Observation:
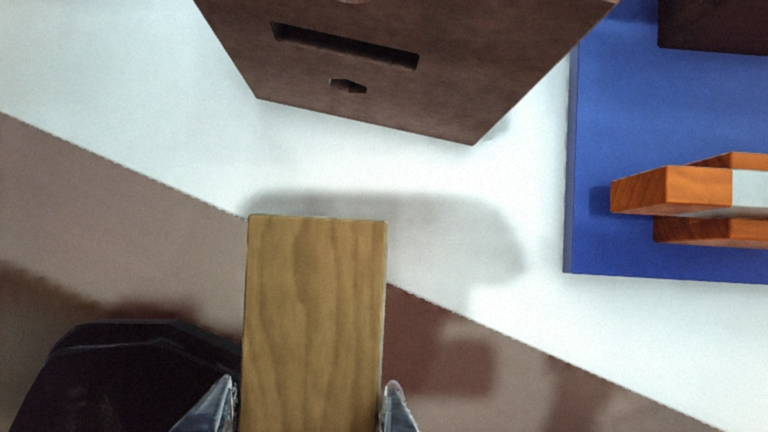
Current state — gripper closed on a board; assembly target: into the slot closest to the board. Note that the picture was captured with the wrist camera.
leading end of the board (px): [320, 216]
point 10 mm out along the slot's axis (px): [333, 97]
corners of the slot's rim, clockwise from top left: [268, 20], [420, 54], [415, 72], [276, 41]
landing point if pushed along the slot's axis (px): [356, 54]

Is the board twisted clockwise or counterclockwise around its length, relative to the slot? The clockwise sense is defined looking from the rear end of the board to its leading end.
counterclockwise
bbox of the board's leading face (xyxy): [247, 212, 389, 221]
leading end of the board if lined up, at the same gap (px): [307, 213]
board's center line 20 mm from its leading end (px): [315, 321]
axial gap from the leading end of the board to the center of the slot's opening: 32.5 mm

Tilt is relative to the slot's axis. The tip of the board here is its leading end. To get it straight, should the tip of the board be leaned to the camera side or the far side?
Lean it 5.2° to the far side.

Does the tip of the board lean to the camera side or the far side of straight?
It leans to the camera side, by 5.2°.

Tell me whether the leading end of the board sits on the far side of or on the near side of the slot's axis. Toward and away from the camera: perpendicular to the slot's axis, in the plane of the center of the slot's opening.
far side

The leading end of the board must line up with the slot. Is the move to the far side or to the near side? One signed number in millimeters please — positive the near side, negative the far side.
2.0
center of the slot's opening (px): [345, 47]

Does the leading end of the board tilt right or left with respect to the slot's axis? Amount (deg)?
9.8° left
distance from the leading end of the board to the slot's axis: 3.1 mm
